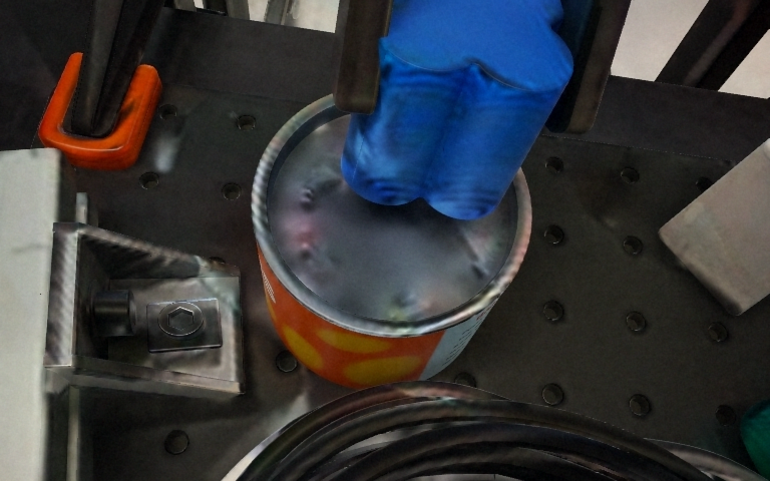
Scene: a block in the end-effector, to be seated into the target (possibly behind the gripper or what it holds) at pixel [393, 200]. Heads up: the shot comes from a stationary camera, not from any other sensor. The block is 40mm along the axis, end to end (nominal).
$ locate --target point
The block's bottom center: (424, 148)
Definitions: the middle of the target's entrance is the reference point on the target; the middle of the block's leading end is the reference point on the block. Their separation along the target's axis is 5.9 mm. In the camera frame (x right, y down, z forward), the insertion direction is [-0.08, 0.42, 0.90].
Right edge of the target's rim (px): (517, 227)
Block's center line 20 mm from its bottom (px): (447, 86)
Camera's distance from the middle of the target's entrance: 16.7 cm
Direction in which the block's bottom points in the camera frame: [-0.20, 0.53, 0.82]
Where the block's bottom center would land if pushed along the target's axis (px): (421, 161)

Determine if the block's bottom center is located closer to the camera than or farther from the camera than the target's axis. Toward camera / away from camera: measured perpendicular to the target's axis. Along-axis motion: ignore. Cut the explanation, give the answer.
Farther

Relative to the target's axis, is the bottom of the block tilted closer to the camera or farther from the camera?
Closer

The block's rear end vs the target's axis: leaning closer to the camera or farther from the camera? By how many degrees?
9 degrees farther

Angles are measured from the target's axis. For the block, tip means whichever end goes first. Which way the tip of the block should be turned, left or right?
It should be turned to the right.

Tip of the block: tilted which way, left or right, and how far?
5° to the left
